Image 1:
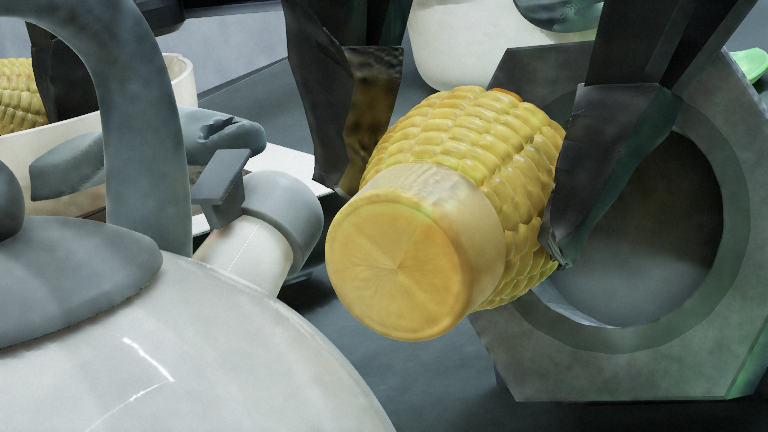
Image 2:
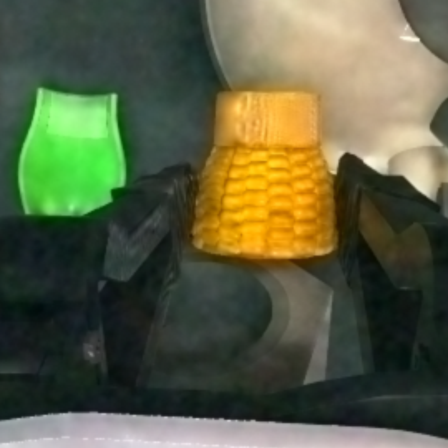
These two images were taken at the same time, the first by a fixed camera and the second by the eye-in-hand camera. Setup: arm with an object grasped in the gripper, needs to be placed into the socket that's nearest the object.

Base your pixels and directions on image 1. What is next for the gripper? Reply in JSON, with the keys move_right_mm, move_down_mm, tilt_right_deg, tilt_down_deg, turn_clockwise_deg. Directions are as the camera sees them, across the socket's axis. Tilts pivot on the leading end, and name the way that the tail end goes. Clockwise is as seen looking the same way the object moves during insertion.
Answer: {"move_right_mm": 17.8, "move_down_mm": 4.6, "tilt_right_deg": 7, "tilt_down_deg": -26, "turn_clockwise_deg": 0}
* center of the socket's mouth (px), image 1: [612, 217]
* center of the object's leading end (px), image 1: [487, 184]
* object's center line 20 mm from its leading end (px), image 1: [443, 225]
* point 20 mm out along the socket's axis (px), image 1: [588, 208]
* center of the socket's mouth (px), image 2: [199, 307]
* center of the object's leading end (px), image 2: [264, 245]
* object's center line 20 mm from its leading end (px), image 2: [266, 169]
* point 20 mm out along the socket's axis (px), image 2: [195, 253]
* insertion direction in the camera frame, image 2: [0.05, 0.79, 0.61]
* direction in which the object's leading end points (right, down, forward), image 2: [-0.01, 0.98, 0.19]
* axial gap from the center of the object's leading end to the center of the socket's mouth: 23 mm
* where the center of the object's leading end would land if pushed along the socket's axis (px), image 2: [263, 310]
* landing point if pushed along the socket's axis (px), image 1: [521, 196]
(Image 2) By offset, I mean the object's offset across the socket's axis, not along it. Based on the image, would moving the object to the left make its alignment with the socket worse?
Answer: No
